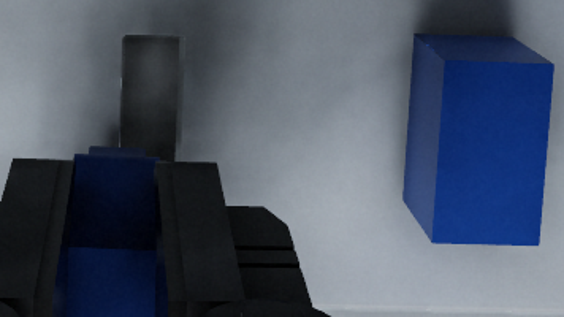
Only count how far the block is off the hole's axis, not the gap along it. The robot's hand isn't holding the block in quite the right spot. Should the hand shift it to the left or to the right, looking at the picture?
It should shift it to the right.
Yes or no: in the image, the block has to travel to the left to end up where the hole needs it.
No
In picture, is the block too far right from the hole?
No
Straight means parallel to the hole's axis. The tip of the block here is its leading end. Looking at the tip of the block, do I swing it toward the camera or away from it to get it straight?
Toward
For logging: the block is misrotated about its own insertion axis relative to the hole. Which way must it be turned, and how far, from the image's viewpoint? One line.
counterclockwise 2 degrees
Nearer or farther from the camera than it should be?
farther
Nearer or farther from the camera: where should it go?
nearer
